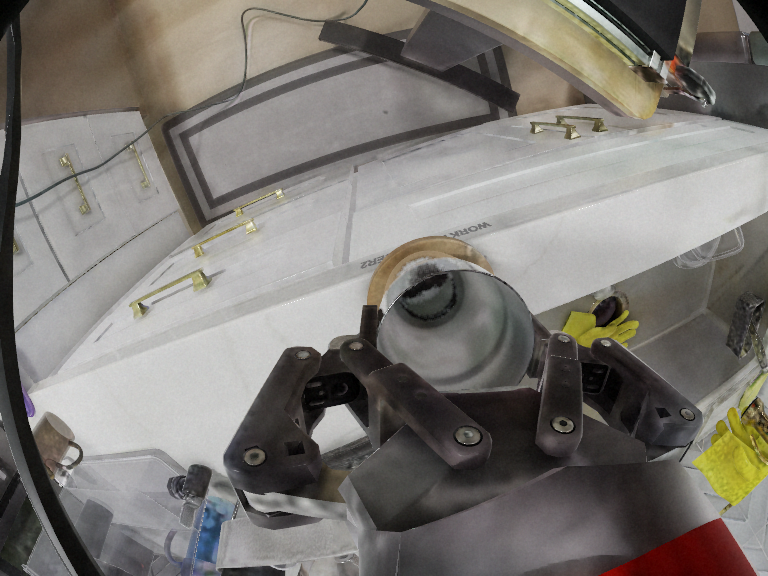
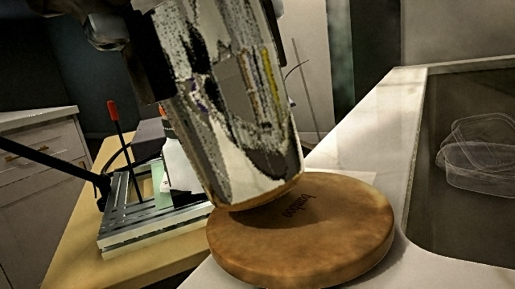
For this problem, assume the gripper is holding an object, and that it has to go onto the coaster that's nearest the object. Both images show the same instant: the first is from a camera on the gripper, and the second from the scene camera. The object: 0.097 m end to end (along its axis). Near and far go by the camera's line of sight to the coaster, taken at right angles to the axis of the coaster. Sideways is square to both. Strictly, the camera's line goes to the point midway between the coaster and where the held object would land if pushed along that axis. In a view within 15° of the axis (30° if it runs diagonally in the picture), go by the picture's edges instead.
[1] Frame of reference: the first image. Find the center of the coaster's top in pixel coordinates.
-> [434, 303]
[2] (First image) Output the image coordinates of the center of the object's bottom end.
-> [426, 290]
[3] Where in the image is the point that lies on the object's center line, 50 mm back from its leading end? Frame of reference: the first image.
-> [439, 312]
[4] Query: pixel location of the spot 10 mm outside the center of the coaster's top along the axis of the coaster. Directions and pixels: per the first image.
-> [437, 310]
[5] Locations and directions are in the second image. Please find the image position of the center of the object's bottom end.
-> [261, 192]
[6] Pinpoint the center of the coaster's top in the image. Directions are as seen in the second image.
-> [294, 207]
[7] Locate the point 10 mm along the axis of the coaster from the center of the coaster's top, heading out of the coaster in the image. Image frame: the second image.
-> [292, 190]
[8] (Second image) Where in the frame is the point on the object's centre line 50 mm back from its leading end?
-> [228, 108]
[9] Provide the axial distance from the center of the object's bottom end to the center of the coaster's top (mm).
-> 8.3 mm
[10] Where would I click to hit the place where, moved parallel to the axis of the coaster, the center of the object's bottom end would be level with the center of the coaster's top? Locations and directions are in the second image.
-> [263, 205]
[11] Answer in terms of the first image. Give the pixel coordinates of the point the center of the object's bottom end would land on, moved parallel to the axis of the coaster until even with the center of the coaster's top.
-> [424, 284]
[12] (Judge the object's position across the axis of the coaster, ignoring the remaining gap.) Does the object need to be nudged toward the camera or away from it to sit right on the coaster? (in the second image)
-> Toward it
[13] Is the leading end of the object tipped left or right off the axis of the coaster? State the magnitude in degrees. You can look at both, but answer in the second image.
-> Right, 12 deg
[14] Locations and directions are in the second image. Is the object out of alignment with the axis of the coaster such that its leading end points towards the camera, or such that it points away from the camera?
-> Towards
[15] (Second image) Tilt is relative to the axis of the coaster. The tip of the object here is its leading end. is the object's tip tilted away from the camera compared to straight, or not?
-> no
